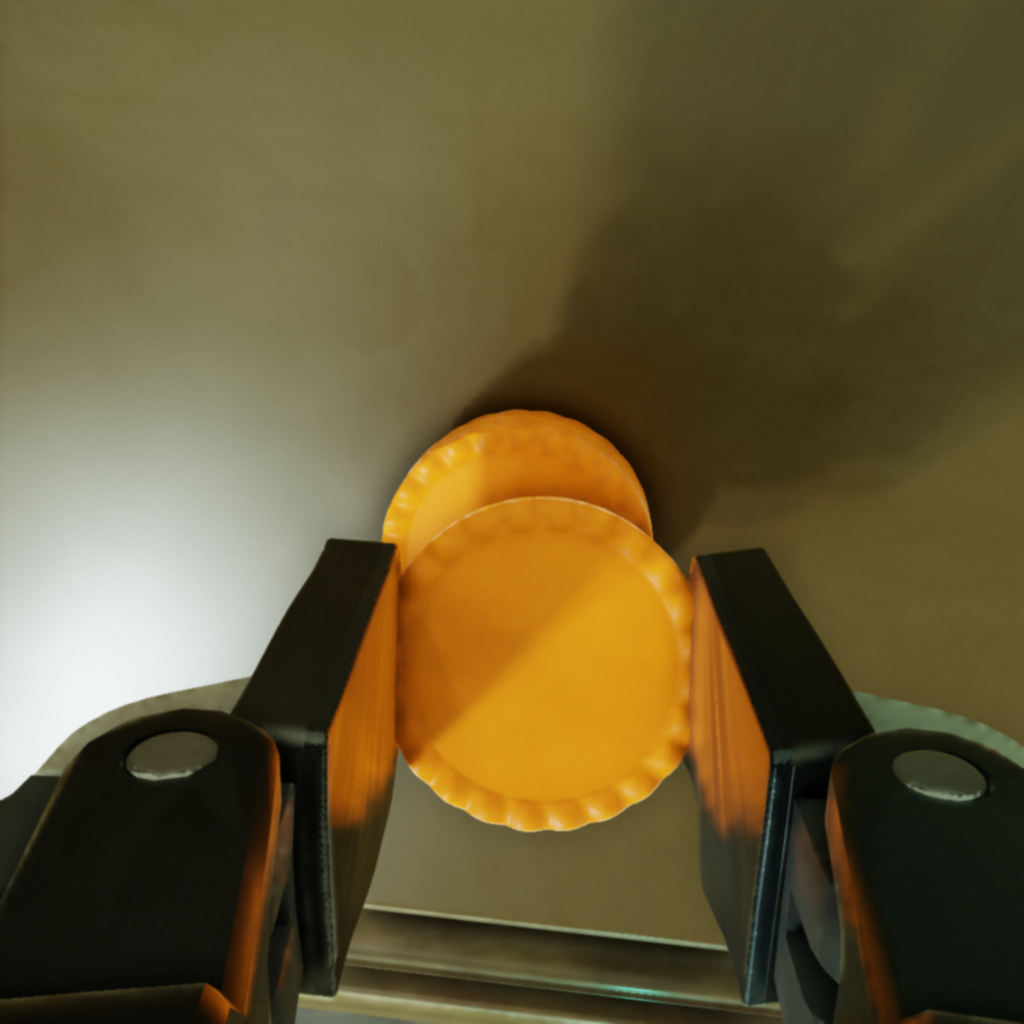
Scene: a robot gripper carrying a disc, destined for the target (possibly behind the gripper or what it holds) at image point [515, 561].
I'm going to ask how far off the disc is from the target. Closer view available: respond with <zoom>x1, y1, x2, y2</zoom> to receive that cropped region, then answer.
<zoom>190, 280, 800, 890</zoom>
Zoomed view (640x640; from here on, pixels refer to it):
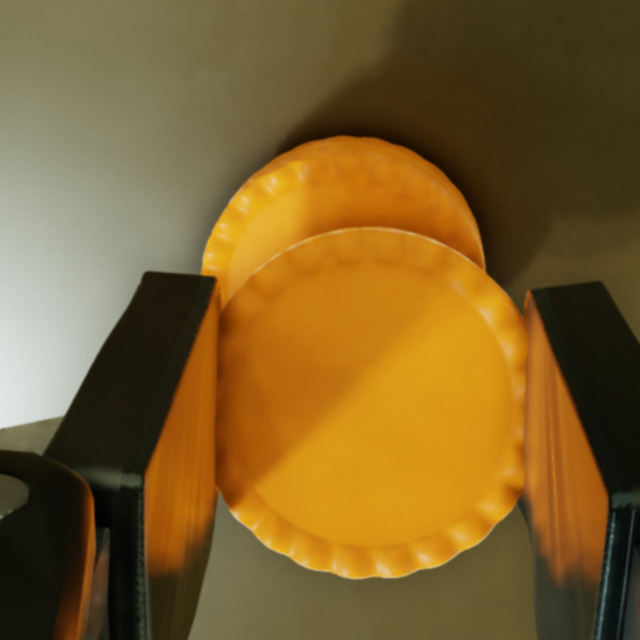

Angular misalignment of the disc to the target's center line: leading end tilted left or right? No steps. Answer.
left

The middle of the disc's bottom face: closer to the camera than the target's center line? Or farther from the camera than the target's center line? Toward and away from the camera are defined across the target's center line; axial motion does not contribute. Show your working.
Leading end at [369, 392], target at [341, 295]
Gap along the axis ≈ 17.5 mm
Pushed straight on, it lands at [378, 323]
Its miss has a component of 20.3 px farther from the camera
Scale that way ≈ 8.37 px/mm
Offset = 20.3 / 8.37 = 2.4 mm
Final answer: farther

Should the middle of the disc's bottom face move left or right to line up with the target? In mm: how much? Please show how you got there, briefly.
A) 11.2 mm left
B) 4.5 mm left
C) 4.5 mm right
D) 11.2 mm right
Leading end at [369, 392], target at [341, 295]
Gap along the axis ≈ 17.5 mm
Pushed straight on, it lands at [378, 323]
Its miss has a component of 41.0 px right
Scale that way ≈ 9.02 px/mm
Offset = 41.0 / 9.02 = 4.5 mm
Final answer: B

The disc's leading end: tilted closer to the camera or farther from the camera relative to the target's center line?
farther

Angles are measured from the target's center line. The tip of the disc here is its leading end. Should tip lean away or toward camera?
toward
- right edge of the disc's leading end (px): [532, 422]
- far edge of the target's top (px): [319, 424]
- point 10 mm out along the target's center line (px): [333, 330]
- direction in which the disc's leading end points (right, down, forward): [0.02, -0.07, 1.00]
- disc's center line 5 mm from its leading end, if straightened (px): [365, 416]
